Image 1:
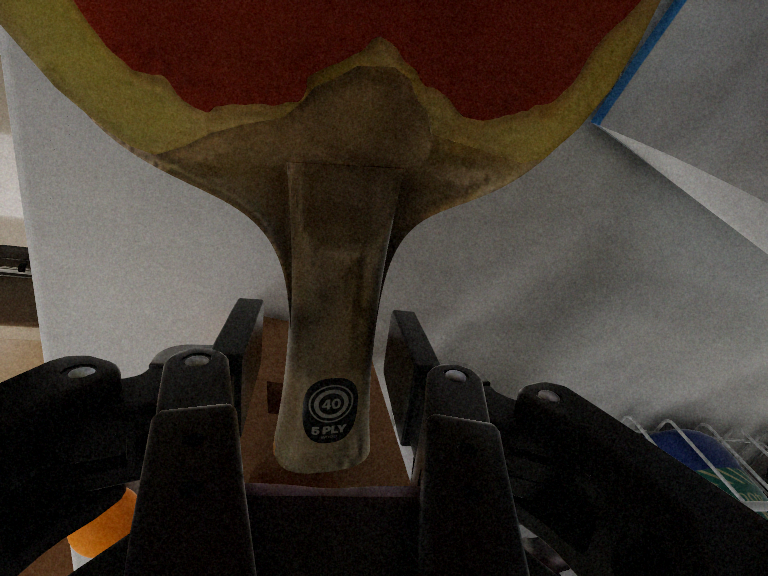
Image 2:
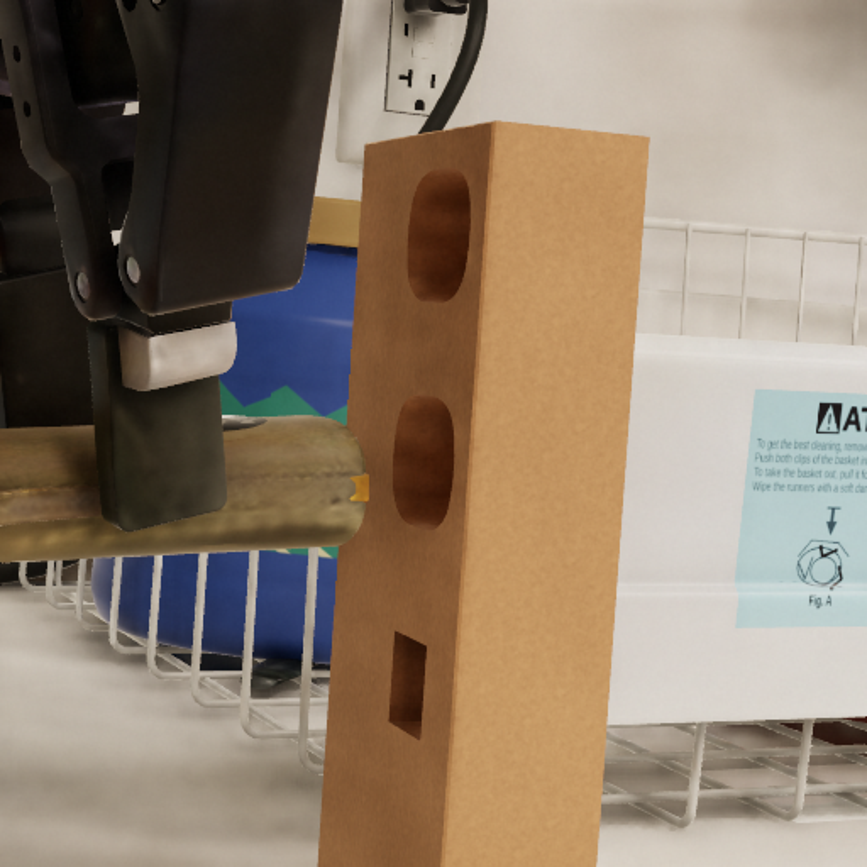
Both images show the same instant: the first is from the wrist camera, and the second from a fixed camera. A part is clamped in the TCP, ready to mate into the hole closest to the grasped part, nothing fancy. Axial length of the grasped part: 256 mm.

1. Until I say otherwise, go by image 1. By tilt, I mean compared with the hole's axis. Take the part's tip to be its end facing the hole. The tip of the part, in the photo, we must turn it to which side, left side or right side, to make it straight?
left

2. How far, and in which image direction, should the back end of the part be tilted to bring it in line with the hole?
15° to the right

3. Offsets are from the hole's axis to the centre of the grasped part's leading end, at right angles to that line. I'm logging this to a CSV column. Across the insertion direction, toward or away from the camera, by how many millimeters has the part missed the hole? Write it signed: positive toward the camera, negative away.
-5.8

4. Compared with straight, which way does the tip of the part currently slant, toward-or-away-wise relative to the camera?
Away from the camera
